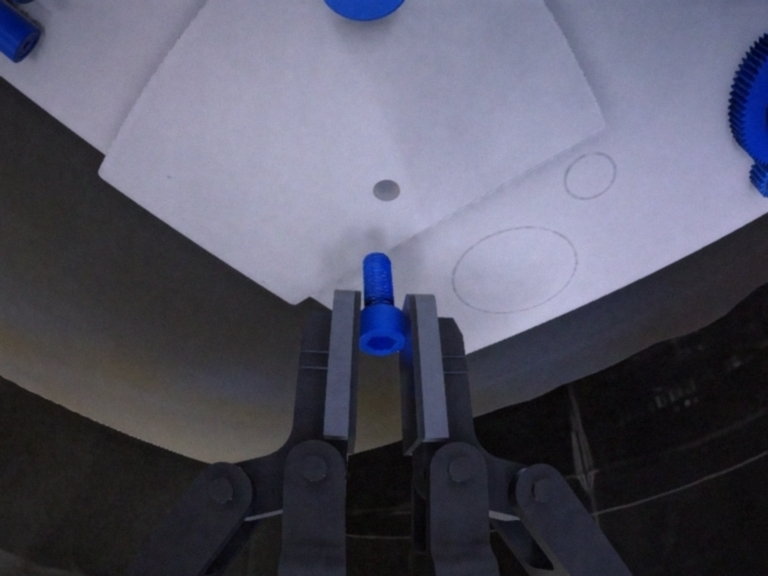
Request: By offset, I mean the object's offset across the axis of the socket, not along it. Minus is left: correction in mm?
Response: 3 mm
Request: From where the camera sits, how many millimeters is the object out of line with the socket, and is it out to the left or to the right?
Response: 3 mm, to the left
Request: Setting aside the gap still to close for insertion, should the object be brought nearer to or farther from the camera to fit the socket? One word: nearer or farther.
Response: nearer
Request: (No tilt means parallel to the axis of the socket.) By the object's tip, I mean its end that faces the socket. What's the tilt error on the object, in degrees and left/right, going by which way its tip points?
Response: 4° left
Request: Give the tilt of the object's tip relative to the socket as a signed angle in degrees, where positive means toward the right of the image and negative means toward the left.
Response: -4°
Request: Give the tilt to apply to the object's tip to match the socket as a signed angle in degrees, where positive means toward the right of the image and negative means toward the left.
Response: +4°
